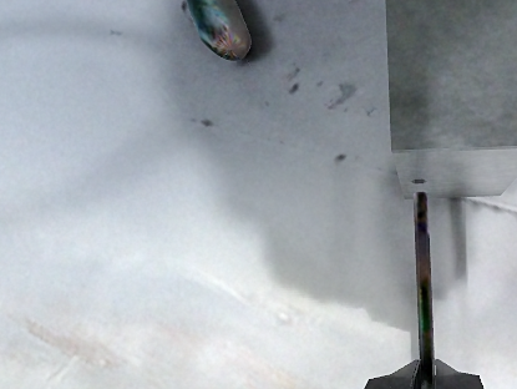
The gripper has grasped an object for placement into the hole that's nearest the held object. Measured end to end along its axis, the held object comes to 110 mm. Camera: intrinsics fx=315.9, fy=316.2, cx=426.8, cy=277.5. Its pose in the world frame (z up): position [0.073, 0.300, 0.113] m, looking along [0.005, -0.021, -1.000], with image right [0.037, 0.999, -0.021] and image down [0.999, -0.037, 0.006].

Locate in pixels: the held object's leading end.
(420, 193)
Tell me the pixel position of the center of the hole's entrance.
(418, 181)
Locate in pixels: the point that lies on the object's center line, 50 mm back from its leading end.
(425, 329)
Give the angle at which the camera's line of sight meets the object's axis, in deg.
71 deg
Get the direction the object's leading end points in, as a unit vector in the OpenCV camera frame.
[-0.04, -1.00, 0.07]
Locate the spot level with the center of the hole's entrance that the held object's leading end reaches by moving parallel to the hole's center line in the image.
(420, 182)
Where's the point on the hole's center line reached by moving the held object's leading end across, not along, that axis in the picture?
(419, 192)
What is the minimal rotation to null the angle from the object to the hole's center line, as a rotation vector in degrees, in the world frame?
[0, 4, 0]
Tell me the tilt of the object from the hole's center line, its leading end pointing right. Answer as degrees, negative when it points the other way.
0
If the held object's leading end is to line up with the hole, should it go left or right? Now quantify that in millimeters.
Left, 0.4 mm
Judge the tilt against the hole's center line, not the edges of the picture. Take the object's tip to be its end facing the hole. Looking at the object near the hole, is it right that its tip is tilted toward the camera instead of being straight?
No
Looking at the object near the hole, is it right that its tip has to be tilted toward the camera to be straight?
Yes
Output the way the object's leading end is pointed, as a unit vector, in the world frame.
[-1.00, 0.00, -0.07]
